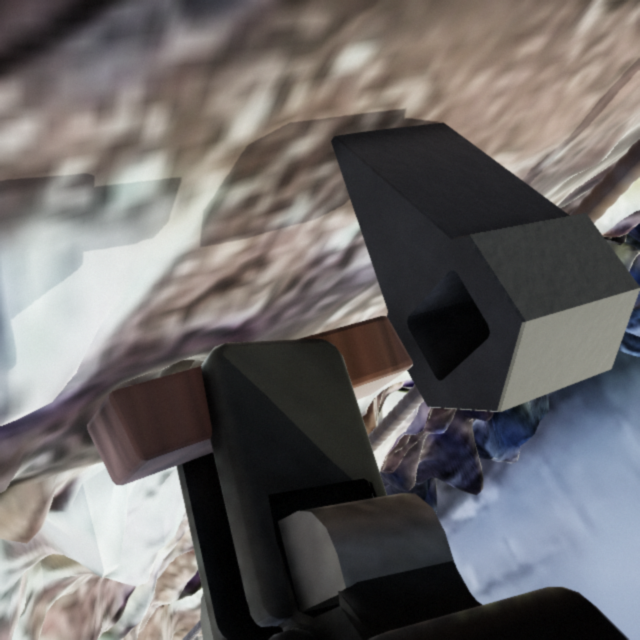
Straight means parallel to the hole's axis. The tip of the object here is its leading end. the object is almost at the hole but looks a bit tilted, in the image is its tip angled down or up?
its tip is angled up.

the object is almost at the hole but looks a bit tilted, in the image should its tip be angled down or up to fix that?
its tip should be angled down.

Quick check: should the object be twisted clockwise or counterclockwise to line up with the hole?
counterclockwise

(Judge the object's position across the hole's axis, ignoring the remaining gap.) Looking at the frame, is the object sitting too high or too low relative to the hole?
Too low

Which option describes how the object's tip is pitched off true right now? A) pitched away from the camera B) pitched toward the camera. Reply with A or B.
A

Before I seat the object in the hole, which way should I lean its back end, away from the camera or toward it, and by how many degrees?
Away from the camera, by 4 degrees.

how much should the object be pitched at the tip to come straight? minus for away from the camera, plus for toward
+4°

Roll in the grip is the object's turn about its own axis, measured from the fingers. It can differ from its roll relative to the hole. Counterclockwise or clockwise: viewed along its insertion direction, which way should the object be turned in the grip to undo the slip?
It should be turned counterclockwise in the grip.

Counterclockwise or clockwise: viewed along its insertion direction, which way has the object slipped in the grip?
It has slipped clockwise in the grip.

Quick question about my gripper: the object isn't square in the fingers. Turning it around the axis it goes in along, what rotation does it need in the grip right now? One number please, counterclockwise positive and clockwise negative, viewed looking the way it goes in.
5°
